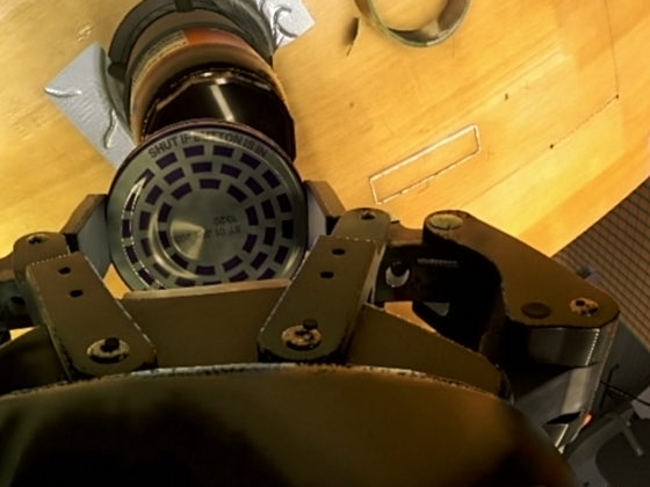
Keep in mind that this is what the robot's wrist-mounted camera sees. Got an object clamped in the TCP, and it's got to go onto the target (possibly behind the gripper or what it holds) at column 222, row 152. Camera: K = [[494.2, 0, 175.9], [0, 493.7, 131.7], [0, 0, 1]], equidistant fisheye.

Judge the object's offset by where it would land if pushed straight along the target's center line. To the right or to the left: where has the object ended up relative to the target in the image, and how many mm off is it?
To the left, 12 mm
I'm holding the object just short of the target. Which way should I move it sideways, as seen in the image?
Right.
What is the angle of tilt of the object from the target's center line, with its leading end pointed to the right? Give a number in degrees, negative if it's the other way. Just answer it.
2
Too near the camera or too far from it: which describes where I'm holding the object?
Too far from it.
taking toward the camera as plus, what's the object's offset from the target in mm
-5 mm
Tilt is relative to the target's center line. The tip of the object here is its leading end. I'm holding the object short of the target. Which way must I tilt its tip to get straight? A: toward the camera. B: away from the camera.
A
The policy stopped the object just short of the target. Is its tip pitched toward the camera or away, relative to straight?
Its tip is pitched away from the camera.
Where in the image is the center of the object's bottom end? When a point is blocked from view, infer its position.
(207, 221)
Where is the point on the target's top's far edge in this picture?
(240, 215)
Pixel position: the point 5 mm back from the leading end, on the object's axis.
(207, 226)
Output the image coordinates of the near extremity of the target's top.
(201, 80)
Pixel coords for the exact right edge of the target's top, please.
(296, 129)
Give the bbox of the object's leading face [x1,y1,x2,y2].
[105, 119, 308, 312]
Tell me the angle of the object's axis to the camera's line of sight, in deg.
17
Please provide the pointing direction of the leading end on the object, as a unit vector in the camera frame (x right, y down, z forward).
[0.05, -0.12, 0.99]
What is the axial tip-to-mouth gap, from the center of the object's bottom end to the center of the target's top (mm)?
36
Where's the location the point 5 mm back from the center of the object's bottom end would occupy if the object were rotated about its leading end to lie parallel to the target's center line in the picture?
(209, 229)
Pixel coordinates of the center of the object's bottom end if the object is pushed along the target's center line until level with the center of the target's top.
(195, 171)
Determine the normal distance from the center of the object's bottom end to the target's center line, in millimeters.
13
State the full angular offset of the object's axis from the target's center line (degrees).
16
